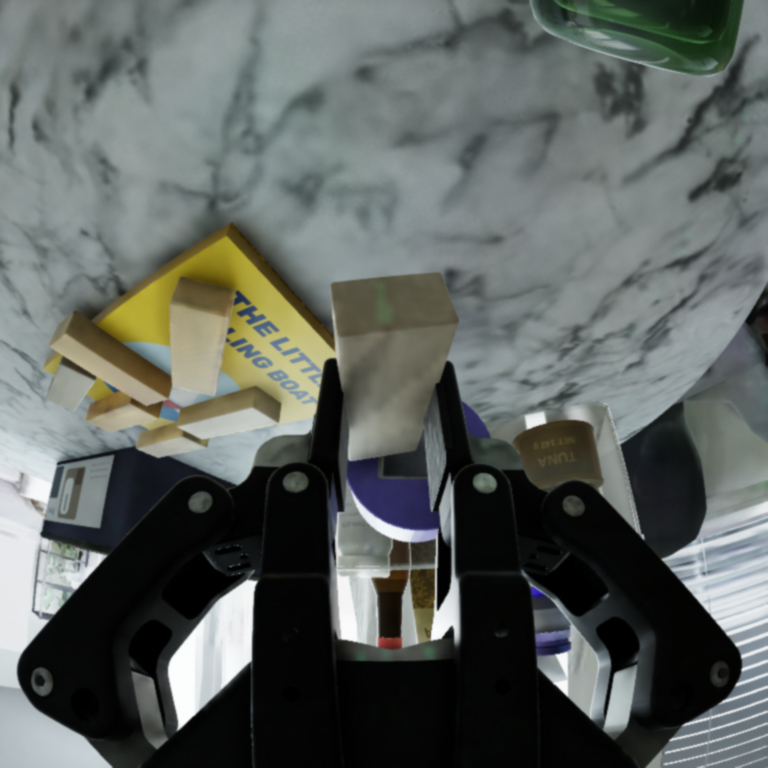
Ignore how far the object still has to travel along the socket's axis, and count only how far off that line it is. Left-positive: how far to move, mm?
-15.4 mm

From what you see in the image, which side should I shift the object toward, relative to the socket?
The right

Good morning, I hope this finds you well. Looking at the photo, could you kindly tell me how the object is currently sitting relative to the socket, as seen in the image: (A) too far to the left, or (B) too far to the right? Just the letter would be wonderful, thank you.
A

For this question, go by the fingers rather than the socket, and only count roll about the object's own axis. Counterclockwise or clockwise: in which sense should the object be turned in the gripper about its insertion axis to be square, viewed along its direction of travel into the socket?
Clockwise

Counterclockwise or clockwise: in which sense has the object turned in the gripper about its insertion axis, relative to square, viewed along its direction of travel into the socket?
Counterclockwise

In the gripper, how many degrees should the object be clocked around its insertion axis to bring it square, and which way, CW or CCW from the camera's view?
11° CW

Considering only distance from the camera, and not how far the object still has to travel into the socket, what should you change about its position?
Move it closer to the camera

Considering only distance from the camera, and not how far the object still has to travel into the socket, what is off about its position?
It is too far from the camera

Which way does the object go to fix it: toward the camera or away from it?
Toward the camera, 4.5 mm.

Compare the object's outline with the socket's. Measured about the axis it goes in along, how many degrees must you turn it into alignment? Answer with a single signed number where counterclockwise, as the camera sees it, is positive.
-12 degrees

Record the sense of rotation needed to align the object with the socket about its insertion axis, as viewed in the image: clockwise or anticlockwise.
clockwise

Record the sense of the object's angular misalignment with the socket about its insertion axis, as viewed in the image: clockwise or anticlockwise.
anticlockwise

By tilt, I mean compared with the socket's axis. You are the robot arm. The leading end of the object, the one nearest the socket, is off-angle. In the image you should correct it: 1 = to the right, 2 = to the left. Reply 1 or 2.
1
